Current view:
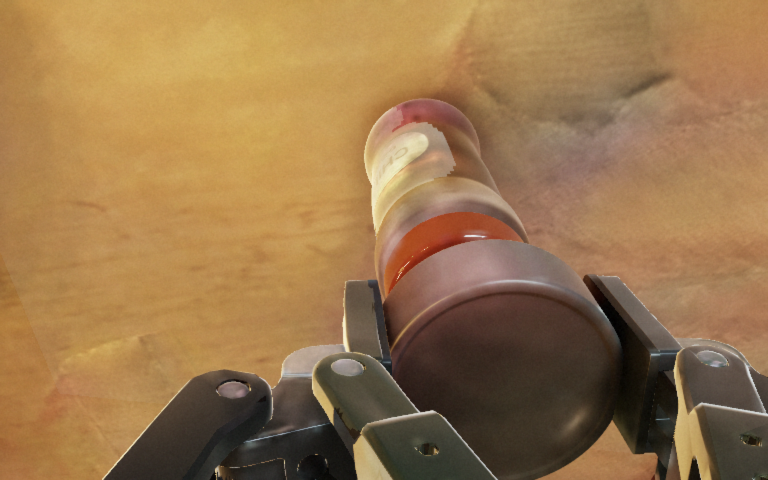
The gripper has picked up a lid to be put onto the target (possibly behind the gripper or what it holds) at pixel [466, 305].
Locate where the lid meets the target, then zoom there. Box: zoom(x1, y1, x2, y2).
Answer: zoom(230, 50, 660, 480)
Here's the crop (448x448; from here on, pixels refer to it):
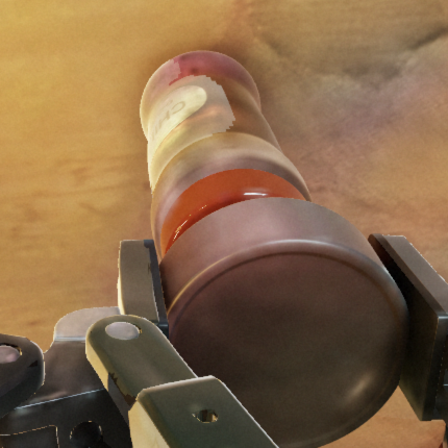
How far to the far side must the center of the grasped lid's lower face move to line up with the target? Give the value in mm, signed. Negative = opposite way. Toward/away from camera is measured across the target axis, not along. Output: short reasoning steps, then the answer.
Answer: Leading end at (265, 303), target at (246, 266)
Gap along the axis ≈ 27.8 mm
Pushed straight on, it lands at (244, 234)
Its miss has a component of 31.4 px to the near side
Scale that way ≈ 3.4 px/mm
Offset = 31.4 / 3.4 = 9.2 mm
So: +9.2
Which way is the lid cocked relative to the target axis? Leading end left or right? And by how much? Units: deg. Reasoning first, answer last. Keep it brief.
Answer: Leading end at (265, 303)
10 mm back along its center line: (274, 330)
If it were straight, that would be at (274, 333)
The difference has a component of 1.4 px right
At about 5.05 px/mm, that's 1.4 / 5.05 = 0.3 mm
Its back end leans asin(0.3 / 10) = 2° that way, so its leading end points left
So: 2° left
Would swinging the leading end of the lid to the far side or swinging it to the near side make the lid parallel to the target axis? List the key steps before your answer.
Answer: If it were straight, the lid would be seen about 38° from end-on
It's seen about 34° from end-on
Its back end leans 38 - 34 = 4° to the near side, so its leading end points to the far side
So: Near side
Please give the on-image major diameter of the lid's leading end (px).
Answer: 236
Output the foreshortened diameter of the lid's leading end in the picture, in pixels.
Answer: 199
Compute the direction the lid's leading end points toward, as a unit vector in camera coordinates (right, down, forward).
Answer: [-0.07, -0.42, 0.91]
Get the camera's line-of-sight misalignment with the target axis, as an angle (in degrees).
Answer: 35
